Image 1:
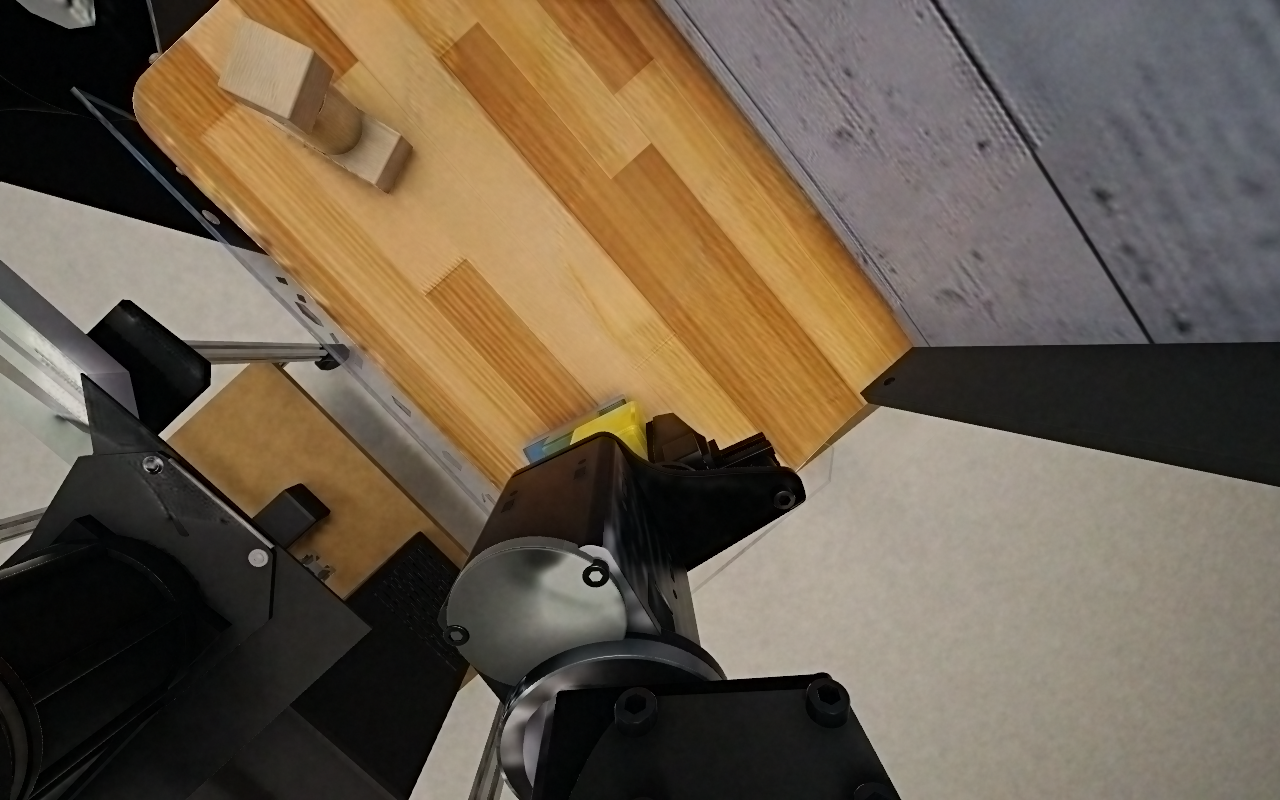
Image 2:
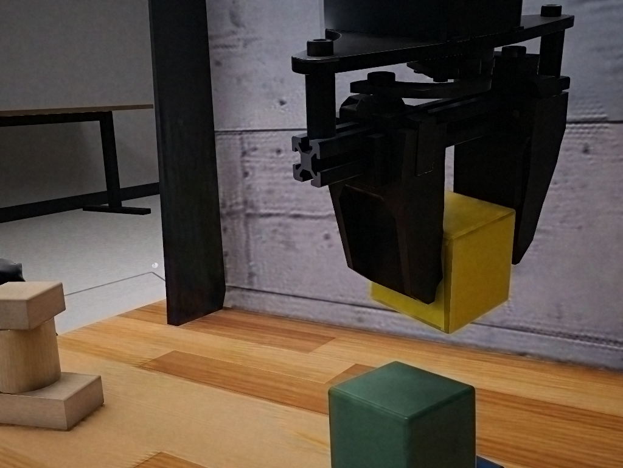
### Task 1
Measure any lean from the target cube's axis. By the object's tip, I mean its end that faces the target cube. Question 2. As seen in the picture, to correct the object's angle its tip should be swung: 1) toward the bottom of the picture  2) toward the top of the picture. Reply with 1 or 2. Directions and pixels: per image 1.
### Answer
1
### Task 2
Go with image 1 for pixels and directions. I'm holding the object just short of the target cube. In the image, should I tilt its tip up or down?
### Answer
Down
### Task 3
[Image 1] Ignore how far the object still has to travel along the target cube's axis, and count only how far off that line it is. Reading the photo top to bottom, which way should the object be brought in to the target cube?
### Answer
Toward the bottom
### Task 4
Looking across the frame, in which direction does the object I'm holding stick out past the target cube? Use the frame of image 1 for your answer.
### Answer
To the right.
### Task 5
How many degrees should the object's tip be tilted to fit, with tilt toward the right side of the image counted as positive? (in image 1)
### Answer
-2.0°
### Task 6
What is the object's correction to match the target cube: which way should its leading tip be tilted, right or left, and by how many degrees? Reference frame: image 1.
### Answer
Left, 2.0 degrees
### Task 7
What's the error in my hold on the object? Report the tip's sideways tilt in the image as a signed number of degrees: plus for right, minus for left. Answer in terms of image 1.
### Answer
2.0°
